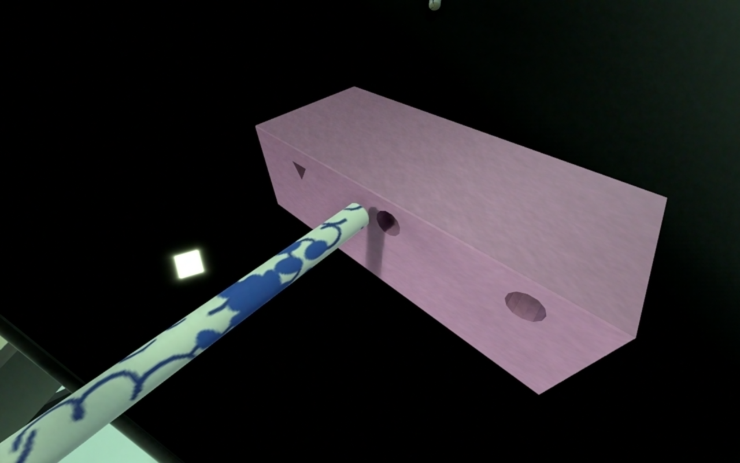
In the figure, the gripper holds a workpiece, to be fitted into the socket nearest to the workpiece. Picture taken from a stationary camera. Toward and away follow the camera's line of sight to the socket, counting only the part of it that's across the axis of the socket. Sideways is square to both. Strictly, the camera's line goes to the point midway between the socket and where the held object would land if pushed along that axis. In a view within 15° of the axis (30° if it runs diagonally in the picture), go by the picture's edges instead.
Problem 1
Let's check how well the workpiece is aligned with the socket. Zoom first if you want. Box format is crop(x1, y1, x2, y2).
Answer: crop(280, 140, 430, 290)
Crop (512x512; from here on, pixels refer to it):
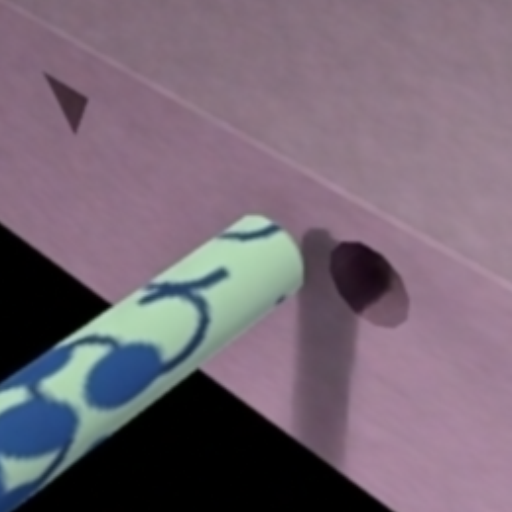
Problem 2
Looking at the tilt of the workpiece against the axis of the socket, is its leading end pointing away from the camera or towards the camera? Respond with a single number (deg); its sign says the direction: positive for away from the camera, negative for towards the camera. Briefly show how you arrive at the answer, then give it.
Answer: If it were straight, the workpiece would be seen about 58° from end-on
It's seen about 59° from end-on
Its back end leans 59 - 58 = 1° away from the camera, so its leading end points towards the camera
So: -1
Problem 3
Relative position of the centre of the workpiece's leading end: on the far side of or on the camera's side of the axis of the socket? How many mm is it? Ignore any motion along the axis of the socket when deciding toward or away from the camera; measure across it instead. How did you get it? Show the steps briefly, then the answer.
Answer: Leading end at [277, 249], socket at [368, 285]
Gap along the axis ≈ 6.8 mm
Pushed straight in, it lands at [332, 208]
Its miss has a component of 19.6 px towards the camera
Scale that way ≈ 6.95 px/mm
Offset = 19.6 / 6.95 = 2.8 mm
So: Camera's side, 2.8 mm
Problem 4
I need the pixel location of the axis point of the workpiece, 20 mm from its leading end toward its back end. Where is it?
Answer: [77, 395]
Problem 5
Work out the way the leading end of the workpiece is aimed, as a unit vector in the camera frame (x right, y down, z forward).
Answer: [0.68, -0.53, 0.51]
